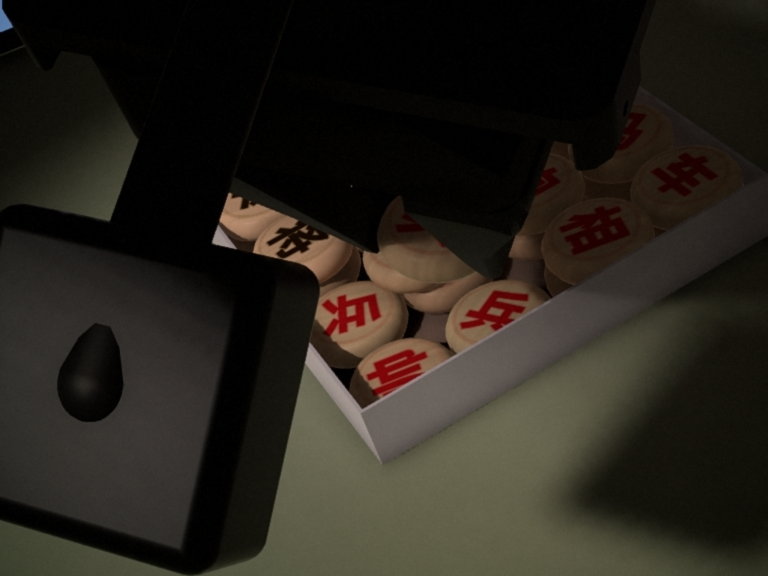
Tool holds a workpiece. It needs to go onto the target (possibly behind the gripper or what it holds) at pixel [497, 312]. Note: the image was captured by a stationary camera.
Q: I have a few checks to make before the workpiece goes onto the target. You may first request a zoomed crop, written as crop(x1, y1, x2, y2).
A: crop(340, 190, 660, 510)
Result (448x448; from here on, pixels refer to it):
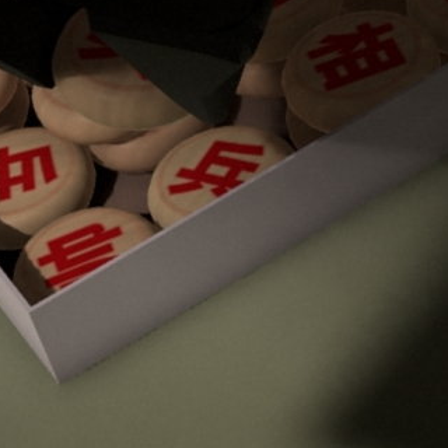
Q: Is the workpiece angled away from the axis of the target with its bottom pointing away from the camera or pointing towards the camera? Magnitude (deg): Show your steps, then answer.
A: Bottom at (140, 78)
10 mm back along its center line: (136, 30)
If it were straight, that would be at (123, 29)
The difference has a component of 4.4 px towards the camera
At about 3.94 px/mm, that's 4.4 / 3.94 = 1.1 mm
Its rear end leans asin(1.1 / 10) = 6° that way, so its bottom points away from the camera
So: Away, 6°
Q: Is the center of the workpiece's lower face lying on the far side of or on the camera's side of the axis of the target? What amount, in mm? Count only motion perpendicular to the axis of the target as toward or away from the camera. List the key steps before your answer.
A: Bottom at (140, 78), target at (219, 171)
Gap along the axis ≈ 33.7 mm
Pushed straight on, it lands at (194, 231)
Its miss has a component of 48.7 px towards the camera
Scale that way ≈ 3.99 px/mm
Offset = 48.7 / 3.99 = 12.2 mm
So: Camera's side, 12.2 mm
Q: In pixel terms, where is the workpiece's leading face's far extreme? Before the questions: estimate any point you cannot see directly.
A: (124, 25)
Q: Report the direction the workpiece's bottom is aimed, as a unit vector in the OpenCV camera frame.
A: [0.08, 0.70, 0.71]
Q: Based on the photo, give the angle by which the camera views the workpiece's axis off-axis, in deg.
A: 46°
